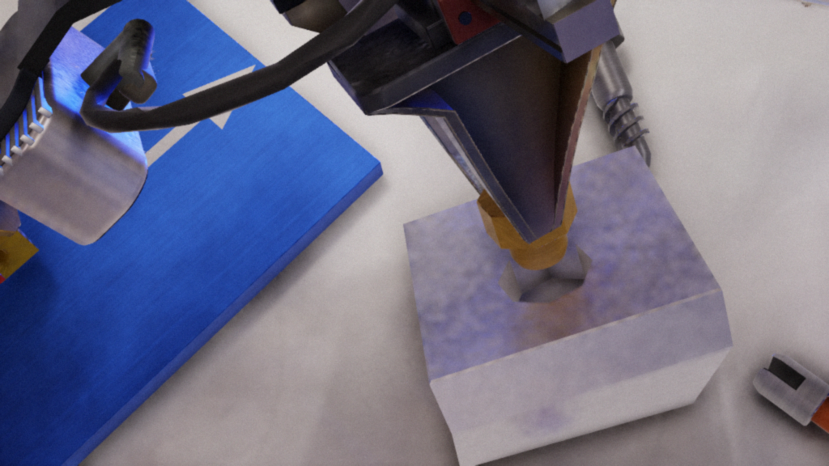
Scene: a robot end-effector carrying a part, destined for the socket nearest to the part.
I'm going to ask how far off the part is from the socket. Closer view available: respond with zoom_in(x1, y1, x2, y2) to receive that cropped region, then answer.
zoom_in(460, 150, 670, 360)
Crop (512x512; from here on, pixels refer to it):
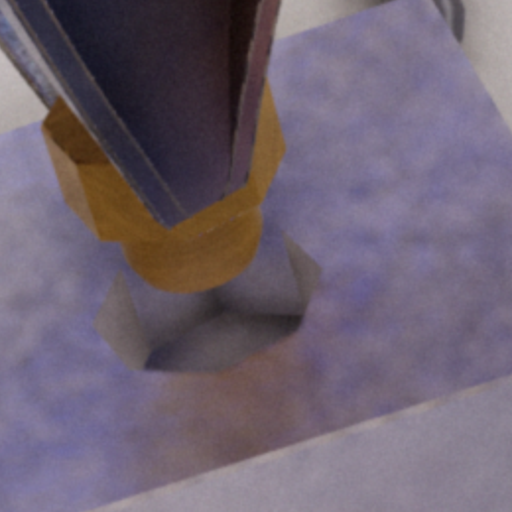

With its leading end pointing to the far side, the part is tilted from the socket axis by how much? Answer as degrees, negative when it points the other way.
-0.6

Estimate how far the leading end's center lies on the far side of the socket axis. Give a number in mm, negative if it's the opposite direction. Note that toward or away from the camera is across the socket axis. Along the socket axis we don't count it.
7

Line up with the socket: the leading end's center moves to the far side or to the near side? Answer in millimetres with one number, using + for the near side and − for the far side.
7
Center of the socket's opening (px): (206, 297)
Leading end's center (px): (198, 255)
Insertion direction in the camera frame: [0.32, 0.77, 0.55]
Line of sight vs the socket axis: 52.1°
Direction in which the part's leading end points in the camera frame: [0.30, 0.79, 0.54]

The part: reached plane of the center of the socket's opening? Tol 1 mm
Yes
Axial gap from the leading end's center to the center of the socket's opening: 0 mm
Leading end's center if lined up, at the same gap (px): (205, 294)
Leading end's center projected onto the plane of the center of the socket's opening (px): (199, 258)
